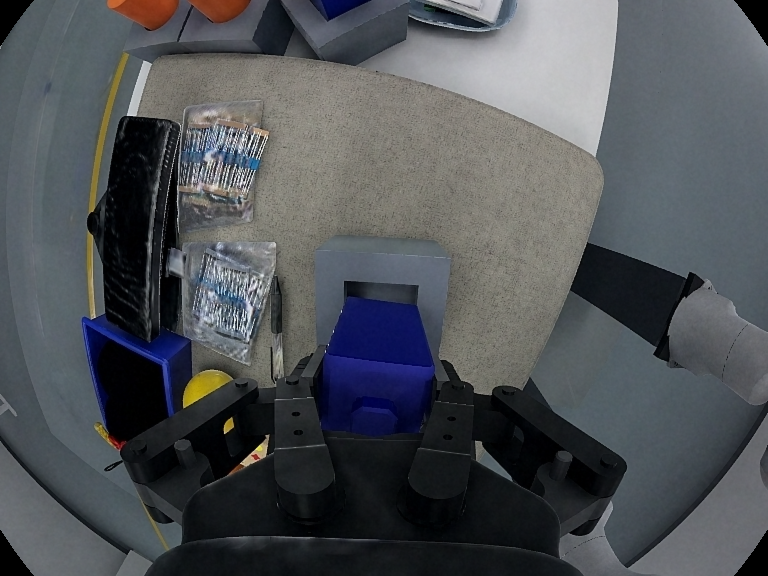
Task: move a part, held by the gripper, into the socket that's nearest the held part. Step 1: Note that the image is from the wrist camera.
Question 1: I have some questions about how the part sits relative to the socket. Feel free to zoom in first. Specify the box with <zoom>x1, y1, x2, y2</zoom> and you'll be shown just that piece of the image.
<zoom>240, 260, 470, 490</zoom>
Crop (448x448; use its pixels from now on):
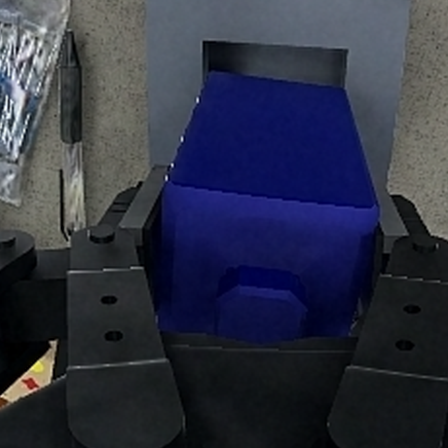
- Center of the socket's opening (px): (271, 112)
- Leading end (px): (269, 142)
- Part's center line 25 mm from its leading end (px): (266, 176)
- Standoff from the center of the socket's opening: 14.2 mm
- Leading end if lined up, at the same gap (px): (269, 128)
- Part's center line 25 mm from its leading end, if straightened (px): (265, 178)
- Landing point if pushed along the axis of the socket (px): (270, 124)
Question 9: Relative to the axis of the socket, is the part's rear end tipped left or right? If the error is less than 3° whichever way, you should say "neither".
neither
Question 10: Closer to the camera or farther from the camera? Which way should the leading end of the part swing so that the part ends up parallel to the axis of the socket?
Closer
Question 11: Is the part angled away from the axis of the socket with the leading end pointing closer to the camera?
No
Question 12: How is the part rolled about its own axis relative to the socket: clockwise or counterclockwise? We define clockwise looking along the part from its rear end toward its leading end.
Clockwise
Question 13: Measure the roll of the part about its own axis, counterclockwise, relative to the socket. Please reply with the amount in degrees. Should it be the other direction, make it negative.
-4
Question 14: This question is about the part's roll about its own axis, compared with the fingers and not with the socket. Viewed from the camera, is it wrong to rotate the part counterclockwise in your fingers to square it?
No
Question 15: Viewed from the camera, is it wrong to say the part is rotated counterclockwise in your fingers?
Yes
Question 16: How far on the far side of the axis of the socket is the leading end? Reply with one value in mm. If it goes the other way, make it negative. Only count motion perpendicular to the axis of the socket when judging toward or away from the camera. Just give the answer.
+4.8
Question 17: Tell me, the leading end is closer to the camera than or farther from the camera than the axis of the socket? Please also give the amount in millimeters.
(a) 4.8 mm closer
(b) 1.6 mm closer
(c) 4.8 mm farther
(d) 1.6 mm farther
c
